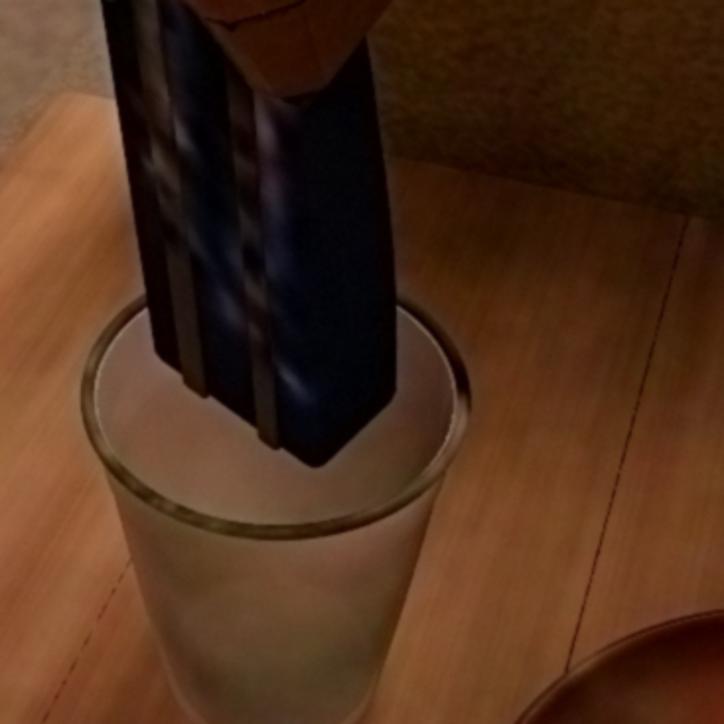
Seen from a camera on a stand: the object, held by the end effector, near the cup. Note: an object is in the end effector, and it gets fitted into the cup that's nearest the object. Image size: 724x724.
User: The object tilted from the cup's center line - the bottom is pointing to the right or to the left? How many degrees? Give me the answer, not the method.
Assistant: 2.6° right

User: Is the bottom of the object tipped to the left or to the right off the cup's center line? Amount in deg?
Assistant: 2.6° right

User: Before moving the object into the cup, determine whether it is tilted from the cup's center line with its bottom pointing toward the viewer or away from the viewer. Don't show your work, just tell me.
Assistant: away

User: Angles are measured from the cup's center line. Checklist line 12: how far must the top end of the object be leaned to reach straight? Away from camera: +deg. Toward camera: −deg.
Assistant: 7.4°

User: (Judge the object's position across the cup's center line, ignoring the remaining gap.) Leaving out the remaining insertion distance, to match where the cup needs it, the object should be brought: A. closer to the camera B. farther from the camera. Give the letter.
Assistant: B

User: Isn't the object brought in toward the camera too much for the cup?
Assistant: Yes

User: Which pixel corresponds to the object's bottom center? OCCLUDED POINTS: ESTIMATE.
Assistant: (272, 379)

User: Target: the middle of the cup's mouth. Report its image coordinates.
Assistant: (274, 382)

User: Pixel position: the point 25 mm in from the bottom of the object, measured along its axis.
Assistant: (267, 315)

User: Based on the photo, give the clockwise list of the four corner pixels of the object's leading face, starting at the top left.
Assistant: (149, 361), (236, 288), (399, 397), (312, 480)

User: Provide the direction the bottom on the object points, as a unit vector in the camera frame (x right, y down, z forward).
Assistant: [0.10, 0.68, 0.73]

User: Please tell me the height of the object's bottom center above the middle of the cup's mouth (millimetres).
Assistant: 21.9

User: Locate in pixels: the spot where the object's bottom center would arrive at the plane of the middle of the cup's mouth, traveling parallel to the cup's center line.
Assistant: (272, 438)

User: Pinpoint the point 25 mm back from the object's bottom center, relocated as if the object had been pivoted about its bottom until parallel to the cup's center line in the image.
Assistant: (272, 305)
